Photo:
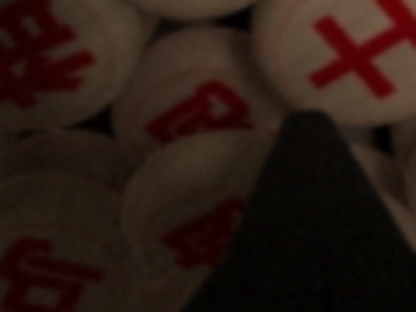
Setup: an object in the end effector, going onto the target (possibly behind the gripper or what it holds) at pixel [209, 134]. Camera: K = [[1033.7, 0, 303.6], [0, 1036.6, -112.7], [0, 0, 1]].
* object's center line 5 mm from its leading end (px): (232, 223)
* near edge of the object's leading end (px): (239, 122)
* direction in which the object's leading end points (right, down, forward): [-0.02, -0.61, 0.80]
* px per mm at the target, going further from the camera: 5.7
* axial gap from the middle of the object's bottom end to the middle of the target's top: 9 mm
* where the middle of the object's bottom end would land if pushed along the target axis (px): (236, 137)
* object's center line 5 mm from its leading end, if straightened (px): (232, 219)
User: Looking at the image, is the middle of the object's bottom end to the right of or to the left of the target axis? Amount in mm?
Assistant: right, 4 mm
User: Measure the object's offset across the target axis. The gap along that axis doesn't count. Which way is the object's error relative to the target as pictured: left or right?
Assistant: Right
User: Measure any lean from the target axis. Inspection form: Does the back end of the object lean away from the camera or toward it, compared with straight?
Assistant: The back end leans 8° away from the camera.
